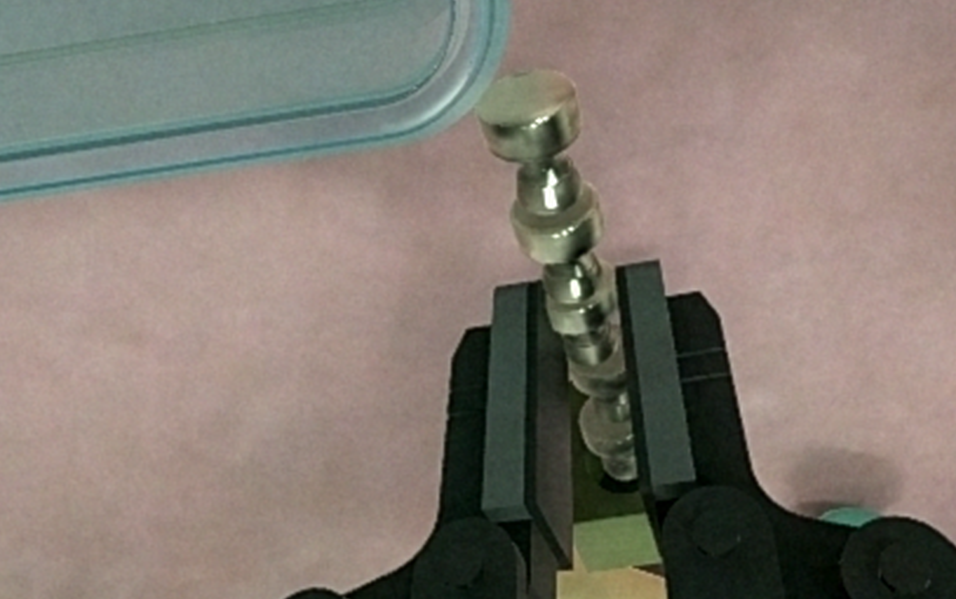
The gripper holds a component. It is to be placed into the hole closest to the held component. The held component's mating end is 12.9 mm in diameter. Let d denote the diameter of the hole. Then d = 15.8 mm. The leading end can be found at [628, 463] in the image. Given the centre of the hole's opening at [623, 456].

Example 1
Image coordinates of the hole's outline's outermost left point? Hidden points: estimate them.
[585, 465]
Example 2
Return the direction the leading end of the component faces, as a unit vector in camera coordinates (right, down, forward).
[0.19, 0.68, 0.70]
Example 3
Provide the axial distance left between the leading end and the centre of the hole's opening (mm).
5
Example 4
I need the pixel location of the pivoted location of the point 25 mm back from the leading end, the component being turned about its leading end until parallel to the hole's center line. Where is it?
[616, 411]
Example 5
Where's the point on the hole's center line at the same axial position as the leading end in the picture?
[621, 446]
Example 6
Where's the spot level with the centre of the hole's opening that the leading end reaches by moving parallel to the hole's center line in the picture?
[630, 472]
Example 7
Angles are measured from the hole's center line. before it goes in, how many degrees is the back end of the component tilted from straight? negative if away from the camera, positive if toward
-14°
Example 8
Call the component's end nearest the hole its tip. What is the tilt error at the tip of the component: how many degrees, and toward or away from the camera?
14° toward the camera
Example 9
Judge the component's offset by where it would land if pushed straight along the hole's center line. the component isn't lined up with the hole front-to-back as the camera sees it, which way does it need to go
back, away from the camera
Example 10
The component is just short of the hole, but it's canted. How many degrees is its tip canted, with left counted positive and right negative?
-2°
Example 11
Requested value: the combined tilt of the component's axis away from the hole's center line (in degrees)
14
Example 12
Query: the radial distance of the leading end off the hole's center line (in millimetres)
4
